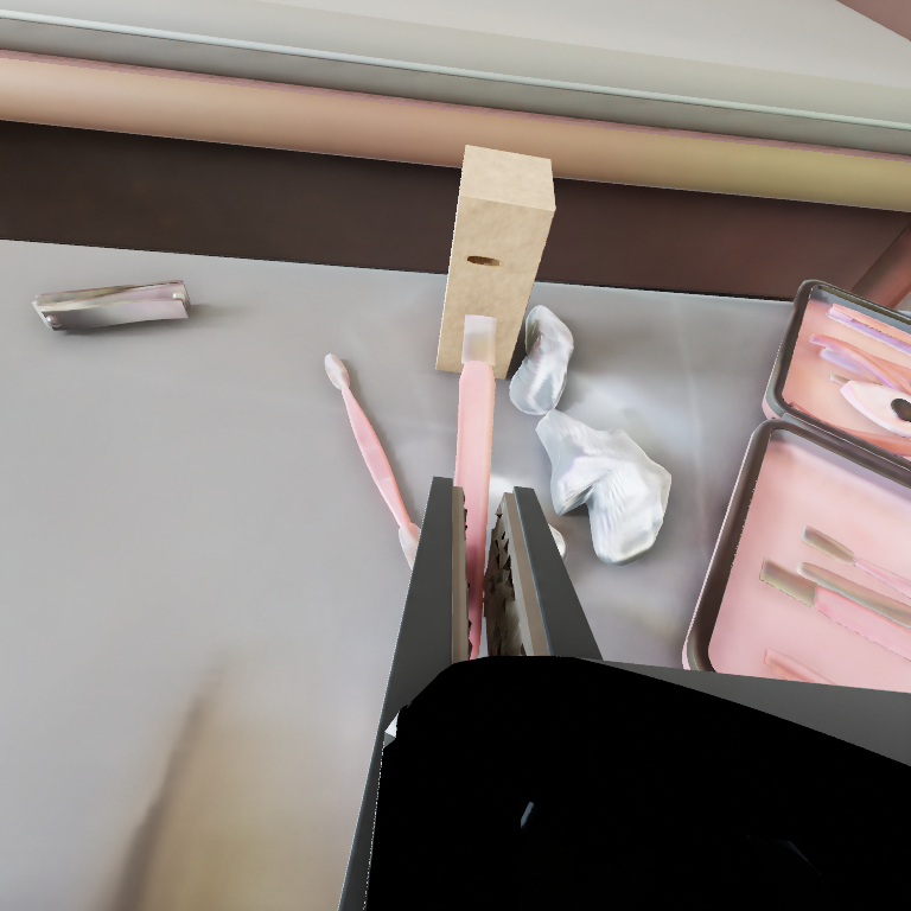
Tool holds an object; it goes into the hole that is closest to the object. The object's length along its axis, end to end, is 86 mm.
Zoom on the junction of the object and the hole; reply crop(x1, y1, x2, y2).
crop(350, 220, 600, 470)
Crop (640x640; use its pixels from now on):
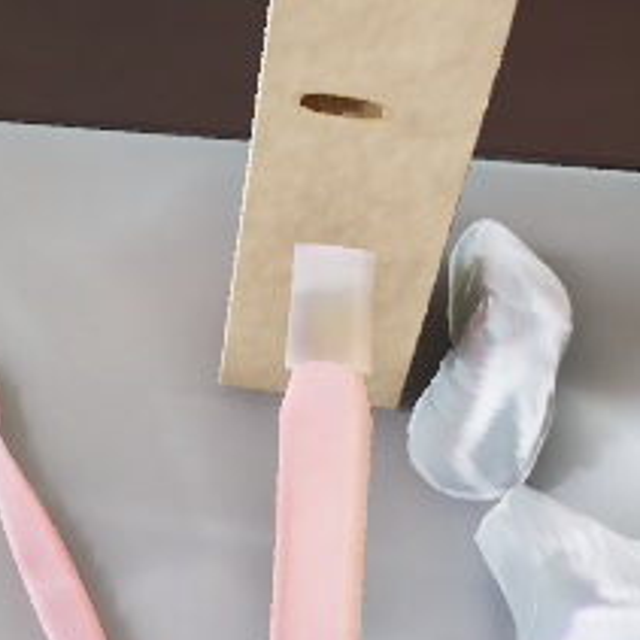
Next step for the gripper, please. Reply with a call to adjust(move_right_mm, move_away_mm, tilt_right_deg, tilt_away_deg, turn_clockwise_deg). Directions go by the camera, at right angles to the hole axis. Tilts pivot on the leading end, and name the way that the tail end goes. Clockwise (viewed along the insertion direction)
adjust(0.0, -3.1, 0, -15, 0)
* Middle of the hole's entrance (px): (343, 106)
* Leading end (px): (334, 250)
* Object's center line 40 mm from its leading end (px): (315, 607)
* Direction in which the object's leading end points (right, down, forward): [0.06, -0.93, 0.37]
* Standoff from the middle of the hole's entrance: 22 mm
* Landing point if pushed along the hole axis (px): (341, 130)
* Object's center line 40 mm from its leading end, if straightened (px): (317, 546)
